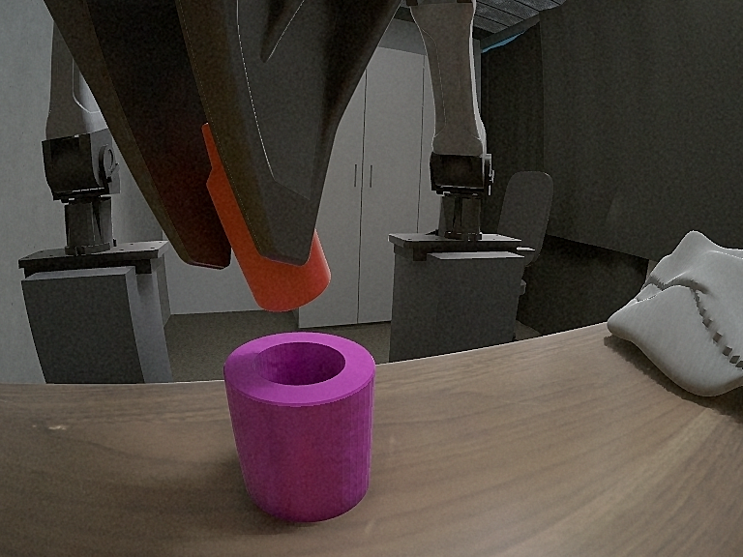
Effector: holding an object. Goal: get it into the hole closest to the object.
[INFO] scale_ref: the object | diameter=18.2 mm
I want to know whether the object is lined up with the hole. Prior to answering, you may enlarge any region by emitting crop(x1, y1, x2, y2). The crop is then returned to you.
crop(190, 230, 390, 430)
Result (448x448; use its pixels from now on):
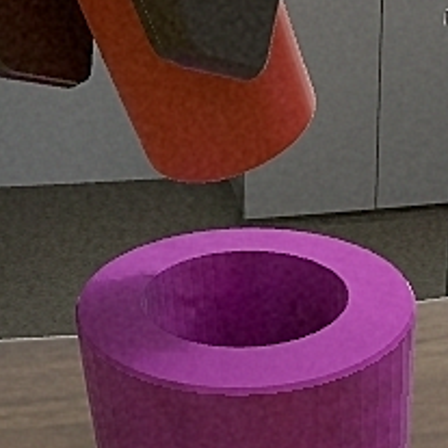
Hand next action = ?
Tilt the object's tail end 18° right and 16° away from the camera, pivoting on its leading end. Then slide it straight in.
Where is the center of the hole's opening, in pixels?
(244, 293)
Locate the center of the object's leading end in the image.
(231, 127)
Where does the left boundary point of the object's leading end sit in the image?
(149, 151)
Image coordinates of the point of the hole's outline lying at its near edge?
(248, 347)
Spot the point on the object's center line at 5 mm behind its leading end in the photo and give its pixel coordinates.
(215, 86)
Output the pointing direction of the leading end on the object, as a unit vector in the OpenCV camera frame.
[0.21, 0.81, 0.55]
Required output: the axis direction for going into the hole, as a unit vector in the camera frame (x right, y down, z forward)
[-0.04, 0.97, 0.25]
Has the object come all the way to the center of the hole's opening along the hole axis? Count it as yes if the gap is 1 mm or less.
no
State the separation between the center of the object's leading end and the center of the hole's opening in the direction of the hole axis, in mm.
19 mm
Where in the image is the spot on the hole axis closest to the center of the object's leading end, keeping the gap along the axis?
(239, 127)
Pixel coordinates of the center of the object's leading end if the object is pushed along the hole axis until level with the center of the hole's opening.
(237, 294)
